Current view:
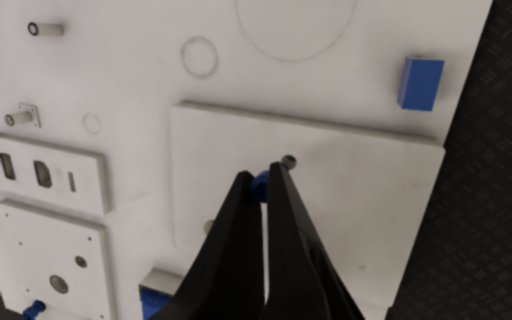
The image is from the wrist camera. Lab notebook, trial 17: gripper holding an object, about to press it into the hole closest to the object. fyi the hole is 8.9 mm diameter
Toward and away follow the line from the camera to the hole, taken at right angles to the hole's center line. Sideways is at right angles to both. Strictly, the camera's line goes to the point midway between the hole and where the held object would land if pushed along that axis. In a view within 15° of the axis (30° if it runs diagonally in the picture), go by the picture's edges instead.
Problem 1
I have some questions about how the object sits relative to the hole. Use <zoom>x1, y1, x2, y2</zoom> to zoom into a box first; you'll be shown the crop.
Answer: <zoom>230, 100, 330, 200</zoom>
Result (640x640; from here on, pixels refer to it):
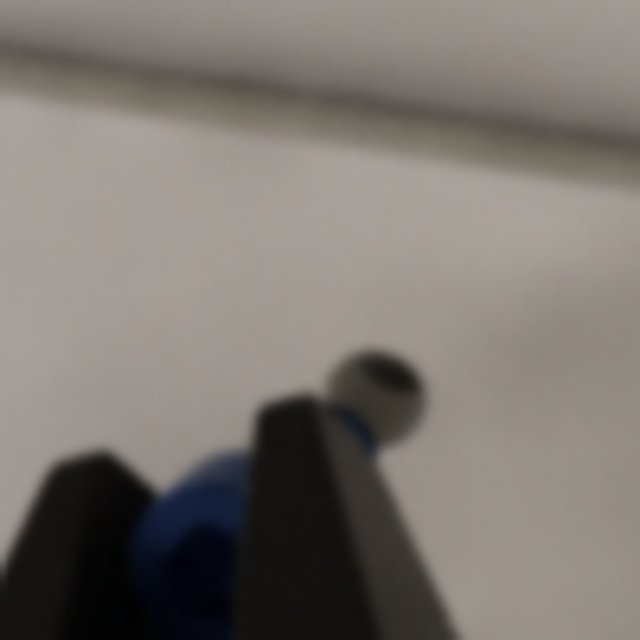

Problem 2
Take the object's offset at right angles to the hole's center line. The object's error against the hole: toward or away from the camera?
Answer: Toward

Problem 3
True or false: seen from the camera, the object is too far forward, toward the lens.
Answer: True

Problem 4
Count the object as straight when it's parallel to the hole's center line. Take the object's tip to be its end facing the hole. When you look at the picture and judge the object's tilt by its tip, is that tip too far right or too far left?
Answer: The tip is too far right.

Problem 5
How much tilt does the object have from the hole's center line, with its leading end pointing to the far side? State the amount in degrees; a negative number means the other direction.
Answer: +3

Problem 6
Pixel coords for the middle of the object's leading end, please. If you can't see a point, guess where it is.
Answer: (327, 450)

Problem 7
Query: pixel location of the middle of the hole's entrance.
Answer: (374, 400)

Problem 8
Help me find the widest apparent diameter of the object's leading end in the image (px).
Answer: 104

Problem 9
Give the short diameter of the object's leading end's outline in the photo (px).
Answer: 94

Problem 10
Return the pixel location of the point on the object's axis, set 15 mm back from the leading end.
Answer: (272, 512)

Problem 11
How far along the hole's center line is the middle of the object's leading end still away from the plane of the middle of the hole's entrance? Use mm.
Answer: 19.4 mm

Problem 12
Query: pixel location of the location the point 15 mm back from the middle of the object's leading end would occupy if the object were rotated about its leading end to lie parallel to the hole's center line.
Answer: (285, 529)

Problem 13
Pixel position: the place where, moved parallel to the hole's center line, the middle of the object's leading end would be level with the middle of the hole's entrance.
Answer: (373, 367)

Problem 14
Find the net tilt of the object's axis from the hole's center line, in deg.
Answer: 6
